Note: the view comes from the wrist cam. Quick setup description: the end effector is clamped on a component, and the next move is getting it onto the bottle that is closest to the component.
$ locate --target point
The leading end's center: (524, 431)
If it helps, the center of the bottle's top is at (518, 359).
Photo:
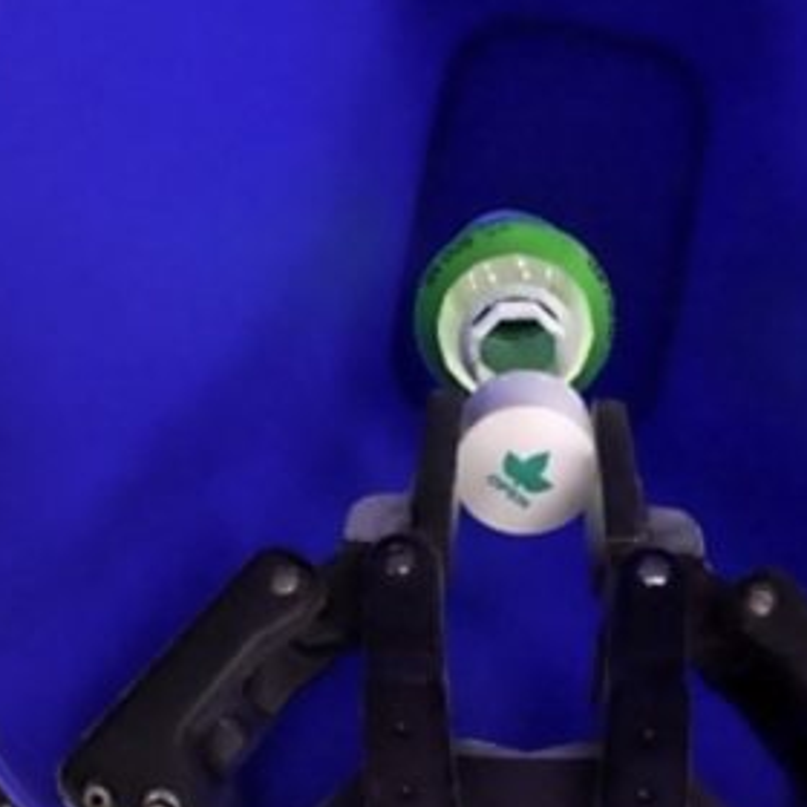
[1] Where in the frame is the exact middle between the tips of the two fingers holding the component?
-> (525, 422)
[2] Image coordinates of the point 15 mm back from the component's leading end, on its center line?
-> (525, 461)
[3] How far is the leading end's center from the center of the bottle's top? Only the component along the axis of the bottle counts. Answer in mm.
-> Can't tell exactly from nearly end-on: about 4 to 21 mm. A look from the side would help.
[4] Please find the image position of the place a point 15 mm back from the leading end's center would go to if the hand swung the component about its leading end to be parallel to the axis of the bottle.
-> (526, 455)
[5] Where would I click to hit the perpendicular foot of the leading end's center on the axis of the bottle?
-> (520, 374)
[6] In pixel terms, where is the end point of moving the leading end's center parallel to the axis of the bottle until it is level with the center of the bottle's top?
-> (522, 412)
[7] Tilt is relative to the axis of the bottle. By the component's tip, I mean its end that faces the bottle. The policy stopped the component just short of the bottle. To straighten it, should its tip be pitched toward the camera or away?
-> Its tip should be pitched away from the camera.
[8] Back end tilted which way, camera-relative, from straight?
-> Away from the camera.
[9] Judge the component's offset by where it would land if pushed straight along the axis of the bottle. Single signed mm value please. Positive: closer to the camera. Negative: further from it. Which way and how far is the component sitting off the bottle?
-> -13.5
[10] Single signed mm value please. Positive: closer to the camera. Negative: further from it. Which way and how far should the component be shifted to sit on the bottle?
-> 13.5
